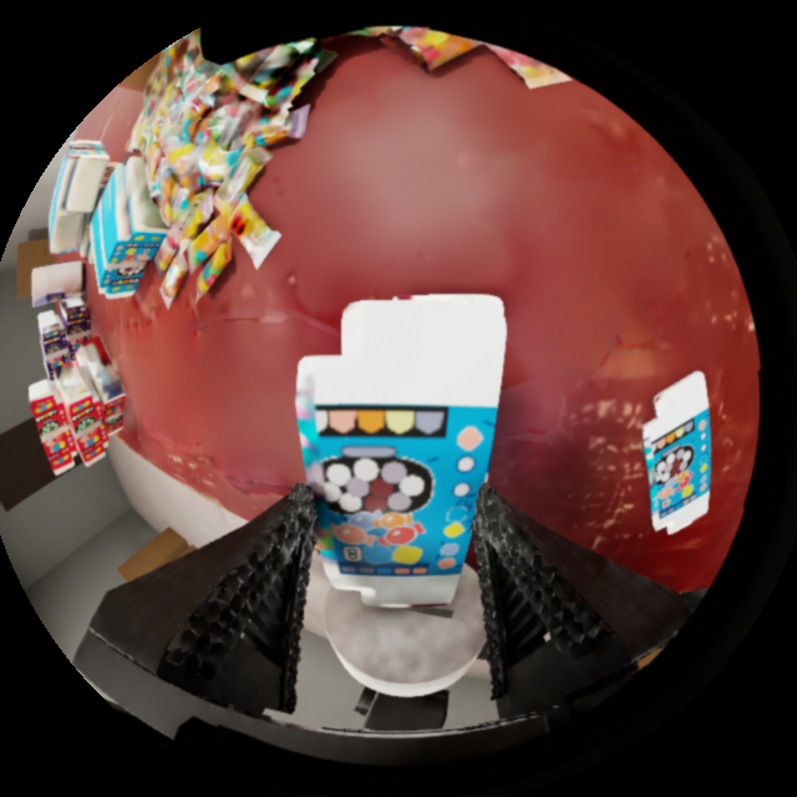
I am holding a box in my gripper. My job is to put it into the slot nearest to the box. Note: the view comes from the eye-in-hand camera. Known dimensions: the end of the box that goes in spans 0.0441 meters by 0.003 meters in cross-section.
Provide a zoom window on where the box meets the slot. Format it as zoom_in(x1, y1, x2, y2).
zoom_in(170, 280, 650, 760)
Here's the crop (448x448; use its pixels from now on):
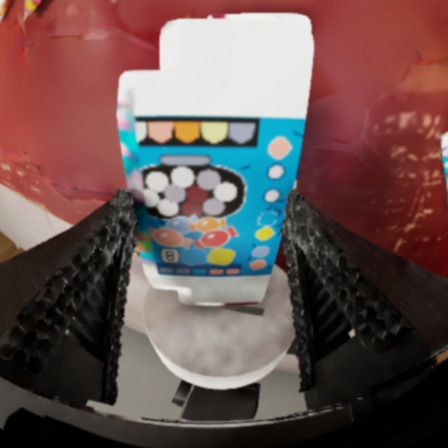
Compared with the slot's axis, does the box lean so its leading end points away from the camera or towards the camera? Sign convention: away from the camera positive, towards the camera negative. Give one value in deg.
-1
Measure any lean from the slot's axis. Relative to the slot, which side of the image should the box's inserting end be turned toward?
Right
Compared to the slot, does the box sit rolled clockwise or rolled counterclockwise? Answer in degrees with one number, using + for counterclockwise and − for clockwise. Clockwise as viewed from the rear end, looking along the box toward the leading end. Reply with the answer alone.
18
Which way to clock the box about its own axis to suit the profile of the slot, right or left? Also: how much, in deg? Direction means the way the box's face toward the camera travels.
left, 18°
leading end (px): (221, 303)
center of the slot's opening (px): (222, 304)
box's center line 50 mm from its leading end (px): (226, 244)
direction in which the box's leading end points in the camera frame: [-0.03, 0.94, 0.33]
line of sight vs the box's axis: 30°
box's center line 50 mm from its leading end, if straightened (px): (221, 246)
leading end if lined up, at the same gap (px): (222, 302)
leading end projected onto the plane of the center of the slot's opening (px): (221, 305)
